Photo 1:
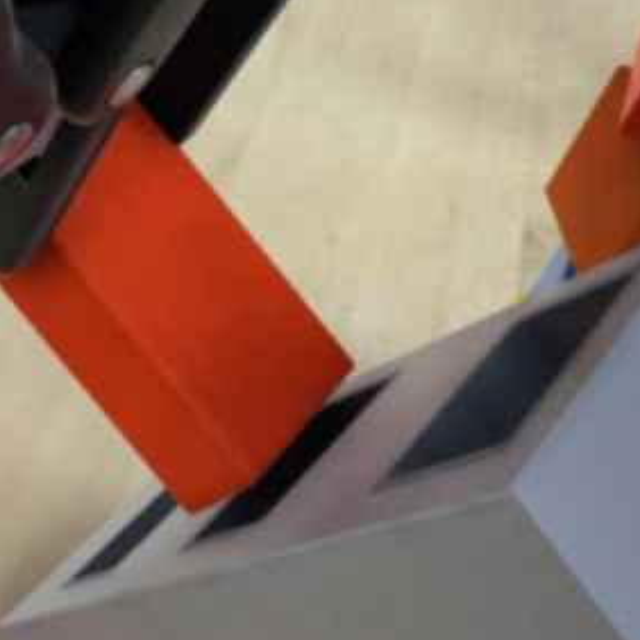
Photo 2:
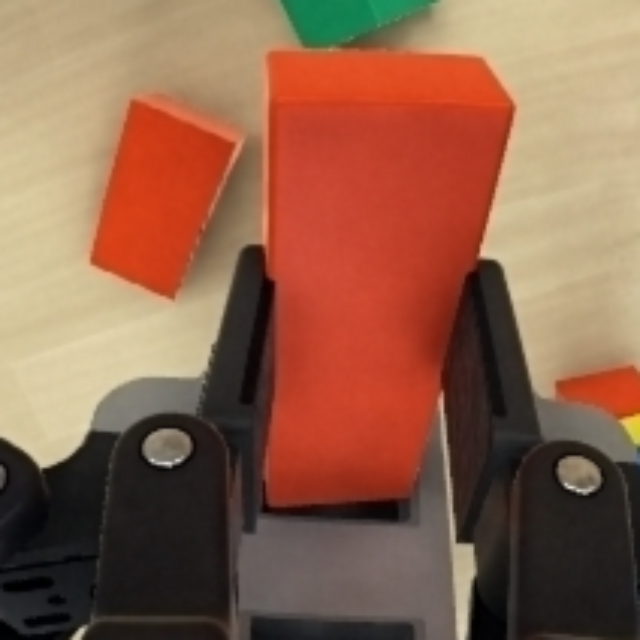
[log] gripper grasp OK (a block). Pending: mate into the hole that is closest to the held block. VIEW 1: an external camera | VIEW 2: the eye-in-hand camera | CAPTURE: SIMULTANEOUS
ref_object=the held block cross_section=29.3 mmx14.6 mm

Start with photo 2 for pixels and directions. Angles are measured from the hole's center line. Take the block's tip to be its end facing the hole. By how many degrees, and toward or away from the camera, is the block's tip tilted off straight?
2 degrees, toward the camera.
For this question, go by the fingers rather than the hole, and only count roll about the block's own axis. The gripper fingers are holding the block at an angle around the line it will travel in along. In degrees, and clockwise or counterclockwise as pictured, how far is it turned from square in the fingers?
9 degrees, counterclockwise
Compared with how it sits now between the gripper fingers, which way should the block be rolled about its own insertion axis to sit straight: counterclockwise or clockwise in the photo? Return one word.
clockwise
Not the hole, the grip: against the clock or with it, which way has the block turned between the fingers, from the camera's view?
against
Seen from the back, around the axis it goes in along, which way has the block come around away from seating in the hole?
Counterclockwise
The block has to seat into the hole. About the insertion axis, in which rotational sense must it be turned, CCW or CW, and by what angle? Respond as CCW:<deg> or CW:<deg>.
CW:8
